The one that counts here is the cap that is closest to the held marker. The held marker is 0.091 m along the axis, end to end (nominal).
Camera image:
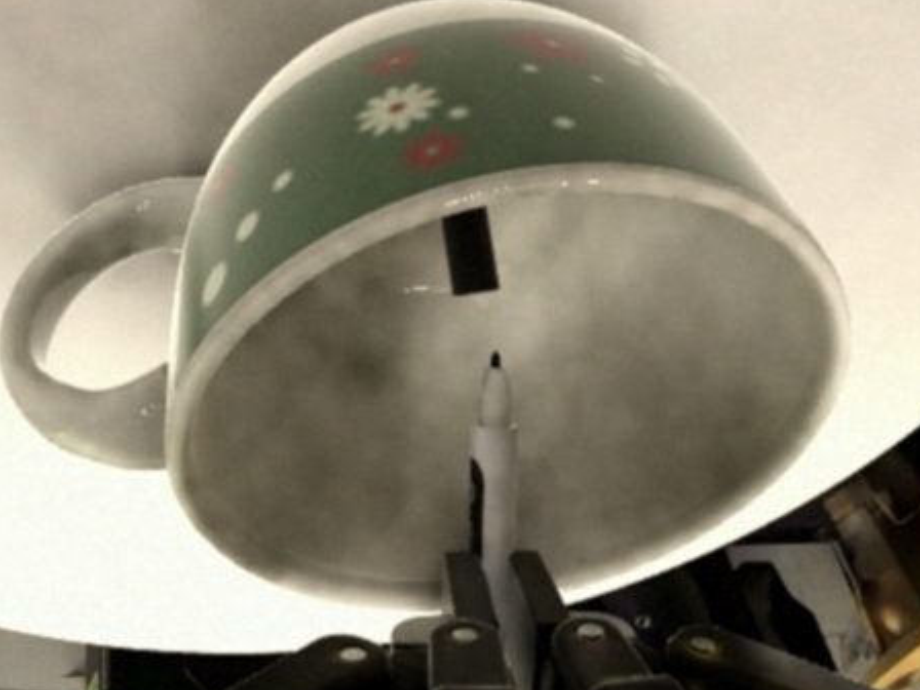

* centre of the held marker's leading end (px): (495, 349)
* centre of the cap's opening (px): (476, 293)
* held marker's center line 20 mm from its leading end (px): (494, 444)
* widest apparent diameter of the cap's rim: 36 px
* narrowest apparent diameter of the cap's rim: 0 px
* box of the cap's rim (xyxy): [458, 290, 494, 296]
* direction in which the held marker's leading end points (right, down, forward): [0.01, -0.99, -0.12]
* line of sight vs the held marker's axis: 89°
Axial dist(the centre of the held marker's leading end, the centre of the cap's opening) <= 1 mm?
no
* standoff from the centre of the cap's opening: 12.1 mm
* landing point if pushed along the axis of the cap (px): (486, 292)
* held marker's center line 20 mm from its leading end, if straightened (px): (509, 443)
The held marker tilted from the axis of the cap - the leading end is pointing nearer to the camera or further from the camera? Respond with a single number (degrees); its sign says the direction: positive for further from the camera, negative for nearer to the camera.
+4
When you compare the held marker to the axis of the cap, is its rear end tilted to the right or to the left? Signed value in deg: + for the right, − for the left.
-9
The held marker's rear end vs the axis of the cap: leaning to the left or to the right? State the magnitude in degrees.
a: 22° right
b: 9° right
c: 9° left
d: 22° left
c
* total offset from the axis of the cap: 2.2 mm
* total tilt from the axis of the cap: 10°
